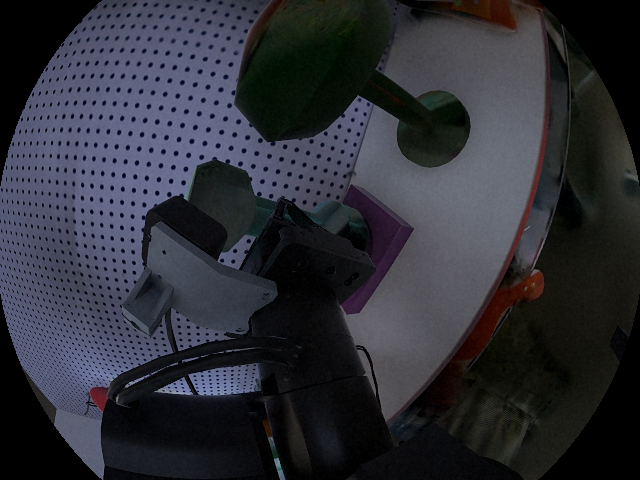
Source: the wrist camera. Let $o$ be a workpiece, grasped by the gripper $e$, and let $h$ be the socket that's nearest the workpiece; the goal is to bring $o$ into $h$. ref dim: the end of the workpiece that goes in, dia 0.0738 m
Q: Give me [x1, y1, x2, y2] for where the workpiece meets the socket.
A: [160, 110, 410, 360]
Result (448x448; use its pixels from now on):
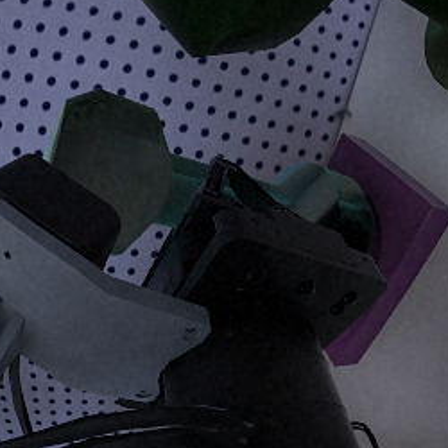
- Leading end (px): [336, 232]
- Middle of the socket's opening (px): [341, 242]
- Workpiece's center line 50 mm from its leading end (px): [280, 218]
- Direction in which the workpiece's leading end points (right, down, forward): [0.75, 0.17, 0.64]
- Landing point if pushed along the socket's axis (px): [343, 233]
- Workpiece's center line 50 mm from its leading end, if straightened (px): [272, 224]
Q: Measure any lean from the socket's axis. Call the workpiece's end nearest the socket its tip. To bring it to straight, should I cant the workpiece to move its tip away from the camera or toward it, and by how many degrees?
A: Tip toward the camera, 9.0°
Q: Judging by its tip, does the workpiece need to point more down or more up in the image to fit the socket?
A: up
